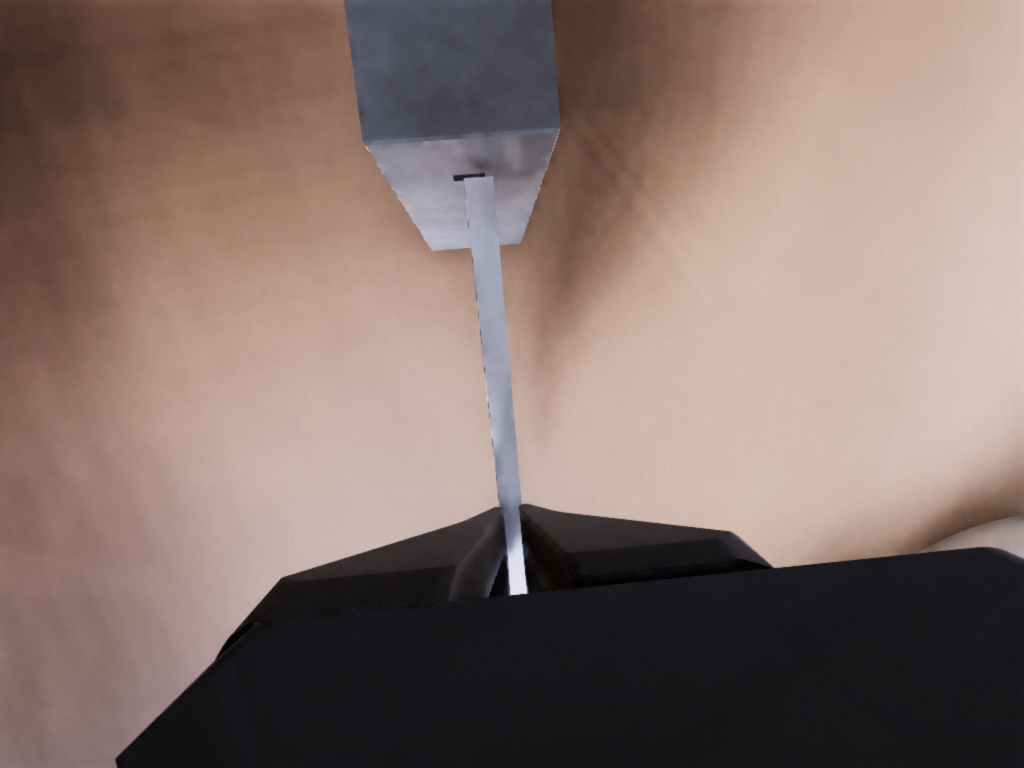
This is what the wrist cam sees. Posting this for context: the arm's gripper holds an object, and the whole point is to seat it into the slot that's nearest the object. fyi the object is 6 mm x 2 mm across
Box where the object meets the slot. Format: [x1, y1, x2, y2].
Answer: [360, 100, 580, 320]
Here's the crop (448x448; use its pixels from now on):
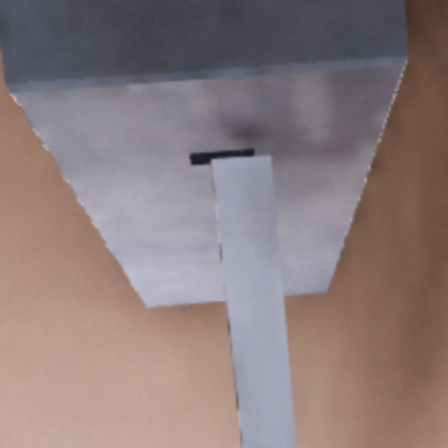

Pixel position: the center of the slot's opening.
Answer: (222, 157)

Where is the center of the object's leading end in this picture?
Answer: (240, 159)

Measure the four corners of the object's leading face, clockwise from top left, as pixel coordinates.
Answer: (211, 158), (271, 155), (268, 159), (210, 162)

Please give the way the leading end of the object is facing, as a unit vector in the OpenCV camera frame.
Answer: [-0.08, -0.94, -0.32]

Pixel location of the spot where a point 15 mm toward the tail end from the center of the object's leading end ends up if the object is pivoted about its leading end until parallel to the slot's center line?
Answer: (255, 311)

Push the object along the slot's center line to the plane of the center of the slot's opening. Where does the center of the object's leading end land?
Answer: (236, 123)

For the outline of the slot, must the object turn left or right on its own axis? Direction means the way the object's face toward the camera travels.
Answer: Left

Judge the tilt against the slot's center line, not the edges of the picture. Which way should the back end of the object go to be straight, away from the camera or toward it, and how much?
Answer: Toward the camera, 11.9 degrees.

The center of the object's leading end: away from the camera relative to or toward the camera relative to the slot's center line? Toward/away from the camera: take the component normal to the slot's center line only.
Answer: Toward

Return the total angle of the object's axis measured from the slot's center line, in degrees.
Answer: 11.9
